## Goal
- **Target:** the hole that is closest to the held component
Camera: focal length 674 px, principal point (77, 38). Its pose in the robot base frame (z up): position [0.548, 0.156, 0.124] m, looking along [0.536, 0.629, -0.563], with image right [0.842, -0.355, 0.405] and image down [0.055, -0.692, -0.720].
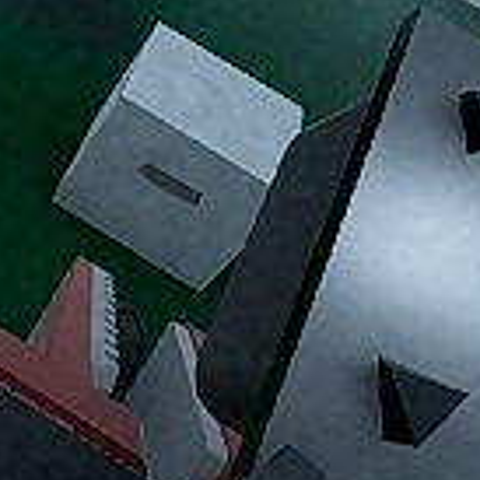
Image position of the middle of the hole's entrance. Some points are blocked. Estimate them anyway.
(169, 184)

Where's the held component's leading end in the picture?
(126, 301)

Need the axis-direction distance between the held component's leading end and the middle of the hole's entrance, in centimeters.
3.27 cm

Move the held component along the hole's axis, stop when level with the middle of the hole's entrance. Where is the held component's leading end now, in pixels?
(162, 192)

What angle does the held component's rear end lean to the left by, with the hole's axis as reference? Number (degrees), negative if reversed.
5

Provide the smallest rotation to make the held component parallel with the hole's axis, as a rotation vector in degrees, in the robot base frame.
[-13, 12, 0]

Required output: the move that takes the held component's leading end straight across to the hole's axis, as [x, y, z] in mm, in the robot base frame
[0.1, -0.1, 3.3]

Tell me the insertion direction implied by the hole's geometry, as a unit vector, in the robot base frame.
[0.69, 0.72, 0.00]

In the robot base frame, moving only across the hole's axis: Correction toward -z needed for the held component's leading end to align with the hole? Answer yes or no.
No

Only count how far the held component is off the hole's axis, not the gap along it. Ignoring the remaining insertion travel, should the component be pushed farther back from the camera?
No.

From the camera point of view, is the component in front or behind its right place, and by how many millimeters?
Behind, 3.1 mm

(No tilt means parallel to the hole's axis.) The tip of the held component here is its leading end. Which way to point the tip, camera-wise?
Away from the camera.

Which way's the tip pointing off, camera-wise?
Toward the camera.
